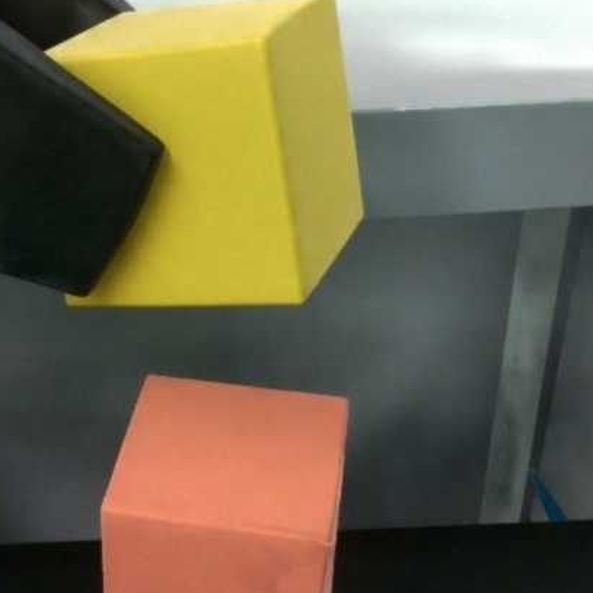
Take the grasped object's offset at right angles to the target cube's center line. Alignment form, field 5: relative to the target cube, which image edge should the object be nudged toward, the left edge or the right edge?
Right edge
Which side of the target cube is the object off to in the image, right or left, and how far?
Left, 2.4 mm
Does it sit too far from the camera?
No.
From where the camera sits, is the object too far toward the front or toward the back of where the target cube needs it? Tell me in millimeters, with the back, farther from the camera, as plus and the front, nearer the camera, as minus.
-1.8 mm
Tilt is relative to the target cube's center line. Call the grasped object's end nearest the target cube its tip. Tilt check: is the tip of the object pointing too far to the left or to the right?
right
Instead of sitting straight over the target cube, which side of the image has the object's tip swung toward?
Right
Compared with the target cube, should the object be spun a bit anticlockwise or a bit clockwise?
anticlockwise
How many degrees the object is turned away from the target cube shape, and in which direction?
9.9° clockwise
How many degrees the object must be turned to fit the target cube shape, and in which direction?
9.9° counterclockwise
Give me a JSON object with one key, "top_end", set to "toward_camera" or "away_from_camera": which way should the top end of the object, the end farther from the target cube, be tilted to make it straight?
{"top_end": "toward_camera"}
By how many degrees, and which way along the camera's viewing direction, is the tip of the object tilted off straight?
11.5° toward the camera
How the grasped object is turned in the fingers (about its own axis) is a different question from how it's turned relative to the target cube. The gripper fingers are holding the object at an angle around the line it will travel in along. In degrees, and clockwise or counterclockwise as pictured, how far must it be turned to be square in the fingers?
6.9 degrees, counterclockwise
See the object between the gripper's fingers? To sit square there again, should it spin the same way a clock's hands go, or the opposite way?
It should spin the opposite way to a clock's hands, by 6.9°.
